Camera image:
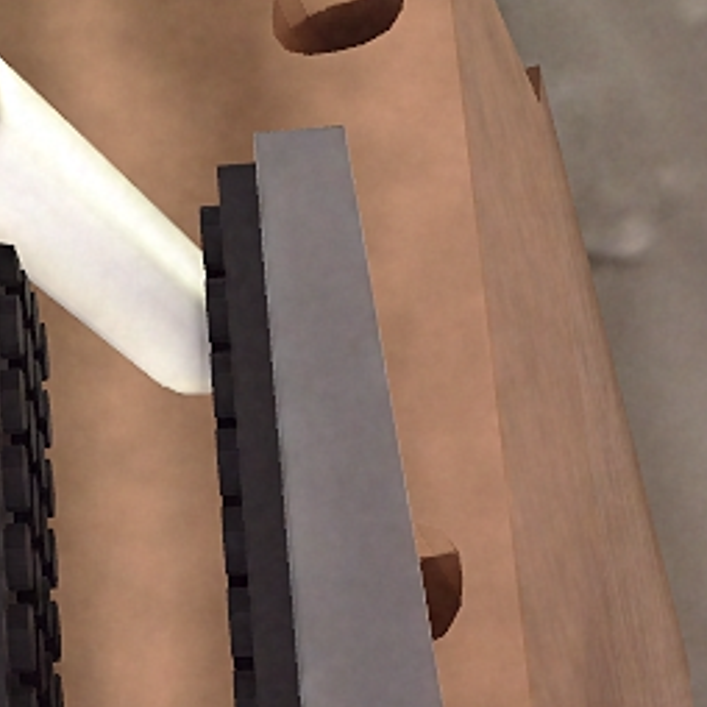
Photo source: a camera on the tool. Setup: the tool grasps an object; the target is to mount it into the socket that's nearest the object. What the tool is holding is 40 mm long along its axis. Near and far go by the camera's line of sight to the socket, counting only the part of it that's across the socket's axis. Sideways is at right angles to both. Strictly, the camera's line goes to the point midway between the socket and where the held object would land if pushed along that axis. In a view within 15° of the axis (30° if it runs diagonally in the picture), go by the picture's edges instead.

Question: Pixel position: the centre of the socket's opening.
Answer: x=382, y=588
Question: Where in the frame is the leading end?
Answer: x=209, y=344
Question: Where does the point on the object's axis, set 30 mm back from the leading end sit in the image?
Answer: x=9, y=170
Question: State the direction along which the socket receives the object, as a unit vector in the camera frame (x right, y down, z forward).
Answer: [0.38, 0.58, 0.72]
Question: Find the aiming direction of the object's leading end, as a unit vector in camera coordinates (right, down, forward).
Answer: [0.37, 0.37, 0.85]
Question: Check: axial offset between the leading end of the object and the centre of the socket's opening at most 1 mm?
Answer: no
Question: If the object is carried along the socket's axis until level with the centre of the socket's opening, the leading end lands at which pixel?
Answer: x=346, y=550
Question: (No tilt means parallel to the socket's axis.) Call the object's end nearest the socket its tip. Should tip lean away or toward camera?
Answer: toward
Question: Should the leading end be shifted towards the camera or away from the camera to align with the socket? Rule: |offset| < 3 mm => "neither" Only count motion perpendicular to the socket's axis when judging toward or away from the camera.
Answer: towards
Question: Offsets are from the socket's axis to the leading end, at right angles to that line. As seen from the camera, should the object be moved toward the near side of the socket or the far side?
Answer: near
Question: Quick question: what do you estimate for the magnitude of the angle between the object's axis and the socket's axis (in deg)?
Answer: 15 deg
